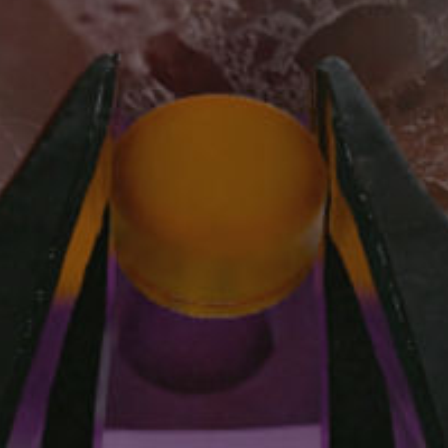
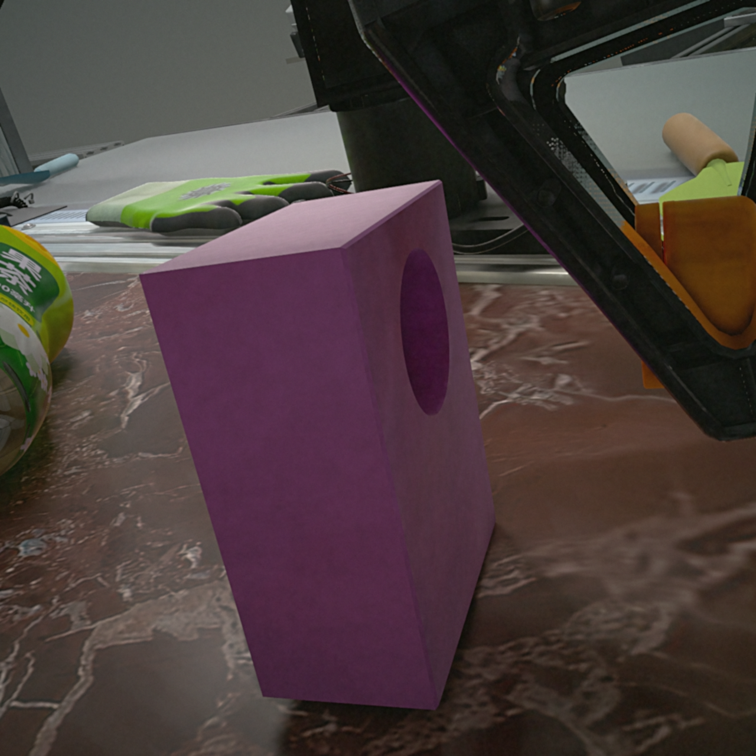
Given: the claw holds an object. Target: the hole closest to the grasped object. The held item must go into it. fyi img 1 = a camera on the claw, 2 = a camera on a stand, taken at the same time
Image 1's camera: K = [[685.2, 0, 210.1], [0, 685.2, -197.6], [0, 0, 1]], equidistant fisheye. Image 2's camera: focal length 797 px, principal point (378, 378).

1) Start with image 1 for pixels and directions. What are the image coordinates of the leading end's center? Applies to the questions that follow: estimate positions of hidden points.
(216, 234)
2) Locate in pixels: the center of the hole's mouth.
(195, 323)
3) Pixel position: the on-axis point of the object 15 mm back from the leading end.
(217, 173)
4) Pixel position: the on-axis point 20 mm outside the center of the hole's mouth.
(194, 274)
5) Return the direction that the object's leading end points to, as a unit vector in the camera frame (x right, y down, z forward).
[-0.01, 0.95, 0.31]
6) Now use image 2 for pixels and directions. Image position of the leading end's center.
(640, 297)
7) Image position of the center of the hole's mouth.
(427, 332)
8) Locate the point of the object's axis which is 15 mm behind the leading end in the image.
(738, 290)
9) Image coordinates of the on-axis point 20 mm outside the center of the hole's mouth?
(534, 322)
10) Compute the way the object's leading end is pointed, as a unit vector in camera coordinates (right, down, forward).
[-0.94, 0.04, 0.34]
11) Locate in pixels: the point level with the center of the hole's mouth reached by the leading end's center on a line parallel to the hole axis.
(419, 319)
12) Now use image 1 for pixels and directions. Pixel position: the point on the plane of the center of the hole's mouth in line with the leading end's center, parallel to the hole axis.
(213, 339)
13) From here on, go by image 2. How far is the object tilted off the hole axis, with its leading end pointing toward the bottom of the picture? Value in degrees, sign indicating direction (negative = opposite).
-1
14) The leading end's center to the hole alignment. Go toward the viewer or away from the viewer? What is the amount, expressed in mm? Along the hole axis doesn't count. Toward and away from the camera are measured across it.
Away, 4.3 mm
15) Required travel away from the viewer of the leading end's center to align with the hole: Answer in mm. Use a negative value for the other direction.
4.3
